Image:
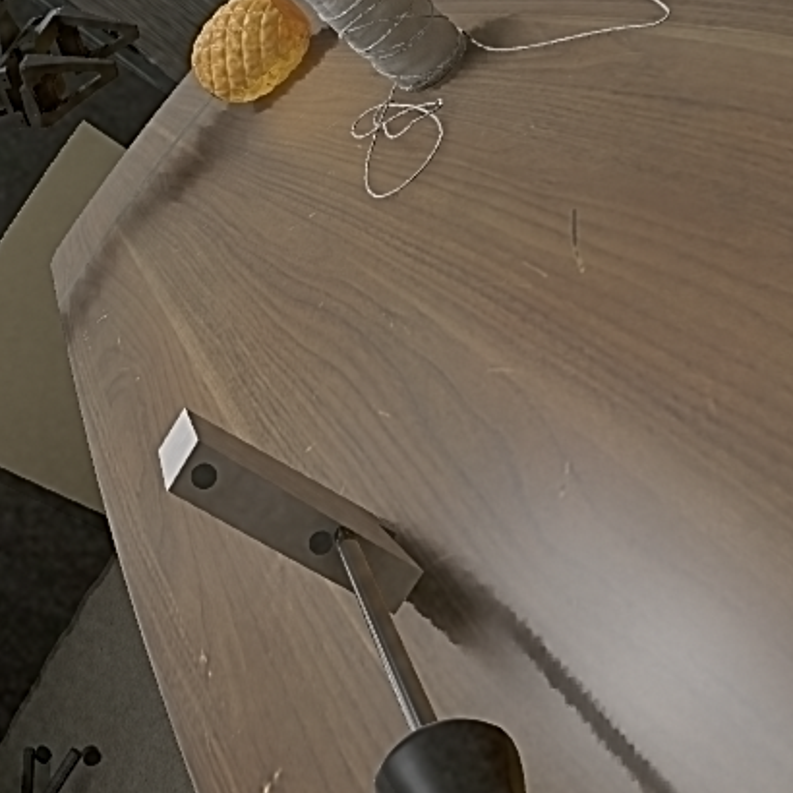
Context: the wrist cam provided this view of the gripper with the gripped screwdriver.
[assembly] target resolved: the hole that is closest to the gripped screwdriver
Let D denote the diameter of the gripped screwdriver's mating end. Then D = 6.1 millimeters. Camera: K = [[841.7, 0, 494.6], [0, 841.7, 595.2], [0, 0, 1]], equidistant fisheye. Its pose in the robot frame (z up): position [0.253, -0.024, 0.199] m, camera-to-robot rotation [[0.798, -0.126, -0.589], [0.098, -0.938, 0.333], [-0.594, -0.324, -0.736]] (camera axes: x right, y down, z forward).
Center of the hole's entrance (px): [321, 542]
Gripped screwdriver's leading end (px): [340, 527]
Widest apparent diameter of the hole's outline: 25 px
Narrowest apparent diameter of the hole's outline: 23 px
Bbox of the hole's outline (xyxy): [308, 530, 333, 554]
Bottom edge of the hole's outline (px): [322, 554]
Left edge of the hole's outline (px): [308, 544]
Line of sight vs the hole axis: 23°
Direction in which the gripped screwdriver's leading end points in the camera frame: [-0.33, -0.50, 0.80]
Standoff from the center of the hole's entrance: 0.4 mm
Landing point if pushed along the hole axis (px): [339, 526]
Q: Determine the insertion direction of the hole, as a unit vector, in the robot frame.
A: [-0.77, 0.59, -0.24]
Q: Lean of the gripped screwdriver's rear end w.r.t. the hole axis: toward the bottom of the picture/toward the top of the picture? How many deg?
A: Down, 7°
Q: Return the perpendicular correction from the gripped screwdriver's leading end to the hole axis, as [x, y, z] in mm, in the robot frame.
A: [-4.6, -5.2, 2.2]
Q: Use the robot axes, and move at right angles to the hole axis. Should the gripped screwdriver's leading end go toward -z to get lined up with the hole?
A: No
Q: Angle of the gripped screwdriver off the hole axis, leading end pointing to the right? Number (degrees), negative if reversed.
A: 5
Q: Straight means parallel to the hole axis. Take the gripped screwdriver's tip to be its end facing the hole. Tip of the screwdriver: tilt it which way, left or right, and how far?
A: 5° to the left
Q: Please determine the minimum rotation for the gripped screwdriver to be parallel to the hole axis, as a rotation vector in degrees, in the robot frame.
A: [-2, 1, 8]
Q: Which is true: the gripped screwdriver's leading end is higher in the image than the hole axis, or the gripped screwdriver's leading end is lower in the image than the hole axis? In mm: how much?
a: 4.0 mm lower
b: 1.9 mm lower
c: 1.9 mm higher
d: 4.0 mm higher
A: d
